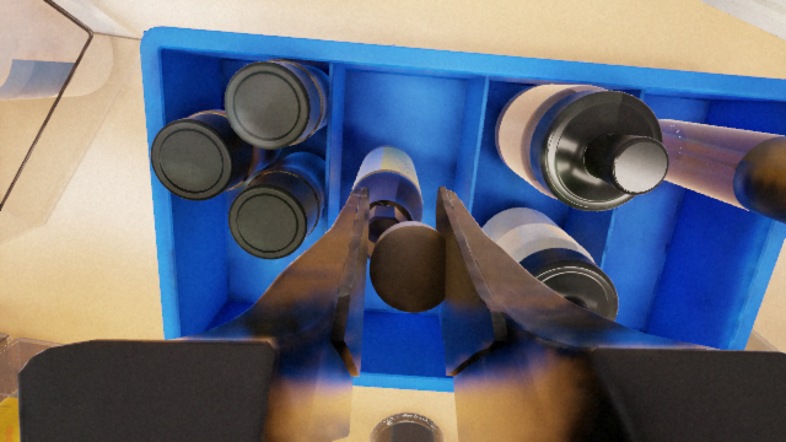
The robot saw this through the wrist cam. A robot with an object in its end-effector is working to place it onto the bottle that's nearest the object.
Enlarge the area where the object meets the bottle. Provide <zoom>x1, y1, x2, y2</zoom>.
<zoom>320, 160, 480, 320</zoom>
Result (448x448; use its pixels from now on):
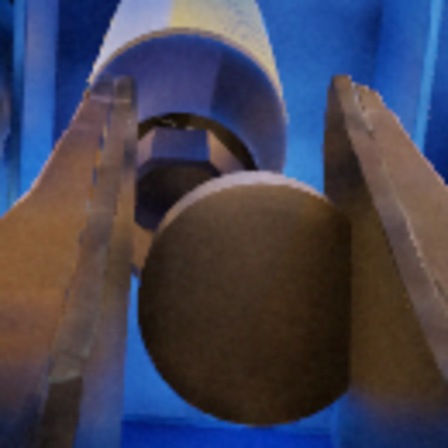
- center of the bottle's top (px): [177, 225]
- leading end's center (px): [253, 280]
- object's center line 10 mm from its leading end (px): [257, 293]
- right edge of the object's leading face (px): [364, 278]
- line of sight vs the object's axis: 9°
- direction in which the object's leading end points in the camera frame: [0.00, -0.07, 1.00]
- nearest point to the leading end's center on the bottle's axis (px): [172, 290]
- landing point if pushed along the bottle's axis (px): [247, 215]
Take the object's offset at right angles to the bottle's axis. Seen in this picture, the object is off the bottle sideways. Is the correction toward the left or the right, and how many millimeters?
Toward the left, 10 mm
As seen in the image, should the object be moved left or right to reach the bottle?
Left
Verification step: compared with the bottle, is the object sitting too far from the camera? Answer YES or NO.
NO
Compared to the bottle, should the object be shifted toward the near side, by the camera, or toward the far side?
Toward the far side, 1 mm.
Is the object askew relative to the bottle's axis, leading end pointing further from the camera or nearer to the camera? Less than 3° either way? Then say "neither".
further
